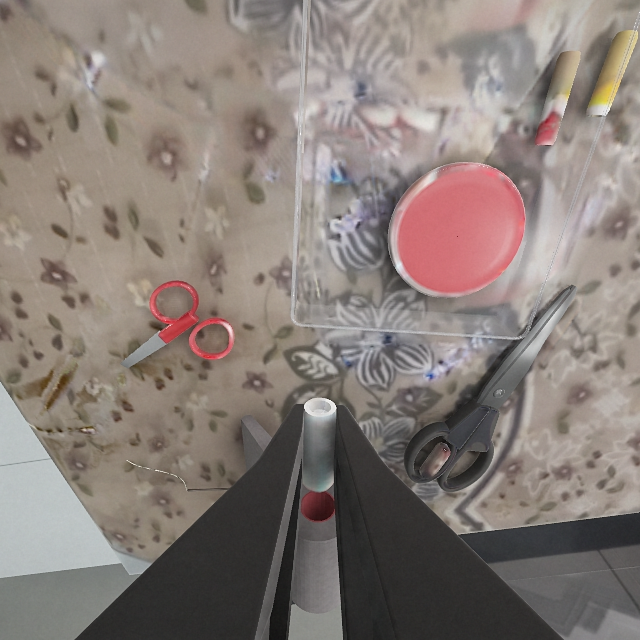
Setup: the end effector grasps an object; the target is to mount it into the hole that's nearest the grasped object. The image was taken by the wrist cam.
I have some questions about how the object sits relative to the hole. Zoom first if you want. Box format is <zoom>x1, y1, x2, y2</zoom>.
<zoom>220, 360, 420, 560</zoom>
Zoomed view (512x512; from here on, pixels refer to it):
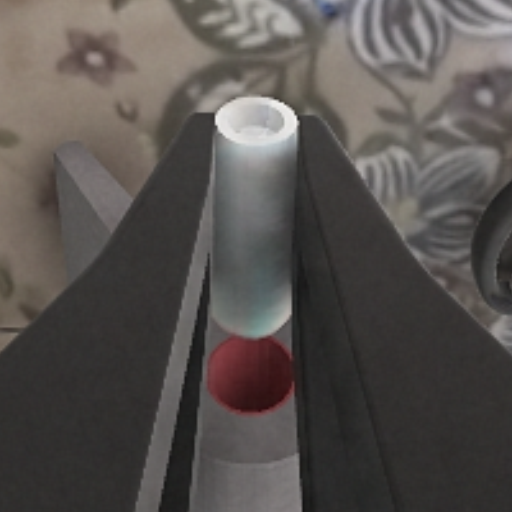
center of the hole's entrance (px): (251, 372)
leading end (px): (249, 309)
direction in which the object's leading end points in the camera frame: [-0.03, 0.93, 0.37]
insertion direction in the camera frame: [-0.01, 0.91, 0.42]

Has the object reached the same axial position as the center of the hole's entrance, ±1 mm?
no
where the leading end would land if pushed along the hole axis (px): (249, 398)

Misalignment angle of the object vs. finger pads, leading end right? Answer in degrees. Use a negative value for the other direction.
0

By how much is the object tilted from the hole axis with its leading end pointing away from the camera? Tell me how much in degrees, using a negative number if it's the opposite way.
-3

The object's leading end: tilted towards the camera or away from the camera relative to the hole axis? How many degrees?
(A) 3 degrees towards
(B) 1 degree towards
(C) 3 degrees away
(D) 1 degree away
A

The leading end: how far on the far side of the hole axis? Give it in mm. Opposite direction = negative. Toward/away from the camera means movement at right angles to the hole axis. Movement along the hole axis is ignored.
-3.9

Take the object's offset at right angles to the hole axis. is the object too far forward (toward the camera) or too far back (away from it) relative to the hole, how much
too far forward, 3.9 mm
